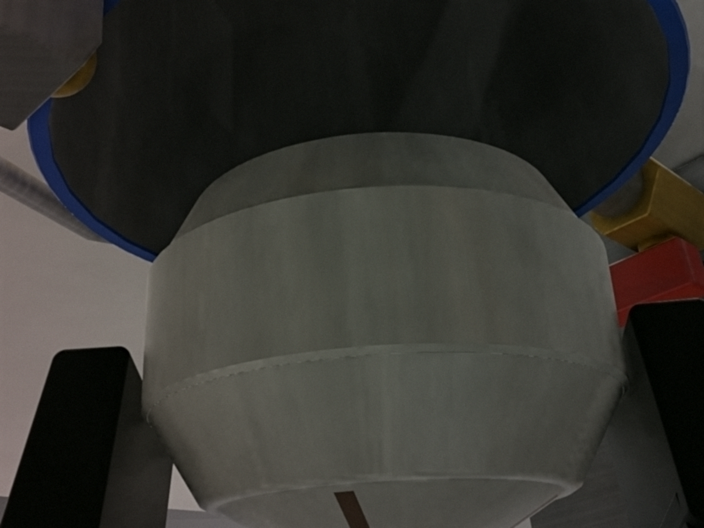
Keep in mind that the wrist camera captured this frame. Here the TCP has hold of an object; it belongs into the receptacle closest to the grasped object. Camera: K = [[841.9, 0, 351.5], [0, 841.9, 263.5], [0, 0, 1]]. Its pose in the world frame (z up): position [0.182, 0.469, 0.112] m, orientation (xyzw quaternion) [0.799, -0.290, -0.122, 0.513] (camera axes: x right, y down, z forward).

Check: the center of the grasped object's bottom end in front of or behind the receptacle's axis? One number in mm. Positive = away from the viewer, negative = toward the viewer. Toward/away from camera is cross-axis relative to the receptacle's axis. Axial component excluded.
2.7
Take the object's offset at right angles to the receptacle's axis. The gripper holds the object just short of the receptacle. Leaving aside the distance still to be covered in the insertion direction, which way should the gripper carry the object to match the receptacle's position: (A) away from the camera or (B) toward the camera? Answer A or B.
B
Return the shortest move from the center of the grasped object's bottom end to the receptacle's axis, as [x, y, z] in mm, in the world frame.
[1.4, 2.4, 0.0]
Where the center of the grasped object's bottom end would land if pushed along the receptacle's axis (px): (365,170)
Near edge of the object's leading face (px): (358,122)
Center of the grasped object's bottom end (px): (371,217)
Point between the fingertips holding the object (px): (383,406)
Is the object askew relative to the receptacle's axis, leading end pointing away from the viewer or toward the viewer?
Toward
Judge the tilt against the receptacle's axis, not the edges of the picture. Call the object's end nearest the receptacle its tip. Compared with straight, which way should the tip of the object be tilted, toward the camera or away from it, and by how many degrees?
Away from the camera, 4°
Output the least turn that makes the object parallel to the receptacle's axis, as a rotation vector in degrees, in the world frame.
[-2, 5, 0]
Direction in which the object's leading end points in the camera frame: [-0.05, -0.93, 0.37]
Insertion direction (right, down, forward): [-0.10, -0.89, 0.44]
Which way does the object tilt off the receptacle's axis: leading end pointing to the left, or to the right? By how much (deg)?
Right, 3°
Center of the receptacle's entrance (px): (363,156)
